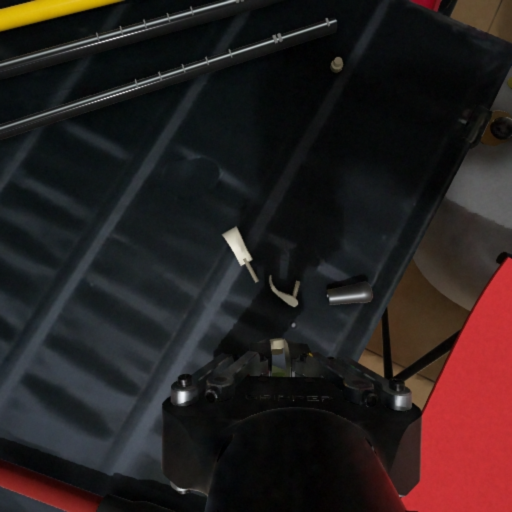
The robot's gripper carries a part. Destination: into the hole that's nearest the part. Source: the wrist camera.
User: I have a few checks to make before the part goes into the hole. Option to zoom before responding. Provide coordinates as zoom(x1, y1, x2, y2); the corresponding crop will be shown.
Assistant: zoom(240, 310, 340, 410)
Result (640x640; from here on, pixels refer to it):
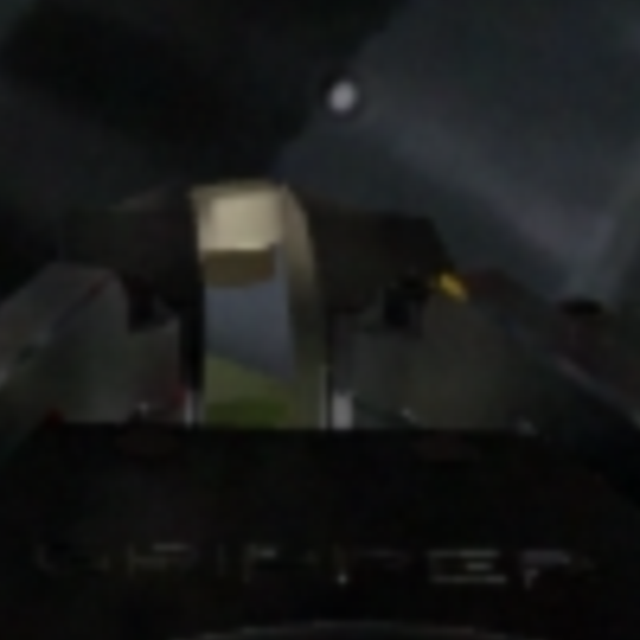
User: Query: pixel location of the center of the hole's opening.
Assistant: [231, 416]
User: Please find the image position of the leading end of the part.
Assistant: [239, 281]
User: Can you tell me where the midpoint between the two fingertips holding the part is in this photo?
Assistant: [230, 200]
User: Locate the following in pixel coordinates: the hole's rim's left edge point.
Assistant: [168, 424]
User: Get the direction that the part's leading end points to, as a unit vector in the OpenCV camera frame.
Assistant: [0.11, 0.98, -0.15]
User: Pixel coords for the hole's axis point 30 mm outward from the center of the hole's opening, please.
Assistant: [195, 131]
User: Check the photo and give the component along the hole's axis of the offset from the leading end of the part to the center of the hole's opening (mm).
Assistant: 12.3 mm
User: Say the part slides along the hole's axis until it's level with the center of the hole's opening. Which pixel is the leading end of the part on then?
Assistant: [254, 394]
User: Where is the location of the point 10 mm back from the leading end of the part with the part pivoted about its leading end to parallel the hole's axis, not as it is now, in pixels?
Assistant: [228, 189]
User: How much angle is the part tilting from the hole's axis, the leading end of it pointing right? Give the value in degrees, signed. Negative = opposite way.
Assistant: -1
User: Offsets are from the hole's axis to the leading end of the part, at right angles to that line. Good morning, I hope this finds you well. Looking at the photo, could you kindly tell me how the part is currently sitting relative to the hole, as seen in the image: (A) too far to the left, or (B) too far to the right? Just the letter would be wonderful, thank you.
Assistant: B
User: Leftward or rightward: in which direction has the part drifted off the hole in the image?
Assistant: Rightward
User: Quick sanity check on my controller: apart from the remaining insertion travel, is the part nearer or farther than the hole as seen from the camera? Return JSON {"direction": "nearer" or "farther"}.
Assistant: {"direction": "farther"}
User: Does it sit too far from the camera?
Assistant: Yes.
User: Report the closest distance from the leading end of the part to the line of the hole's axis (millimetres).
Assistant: 8.5 mm
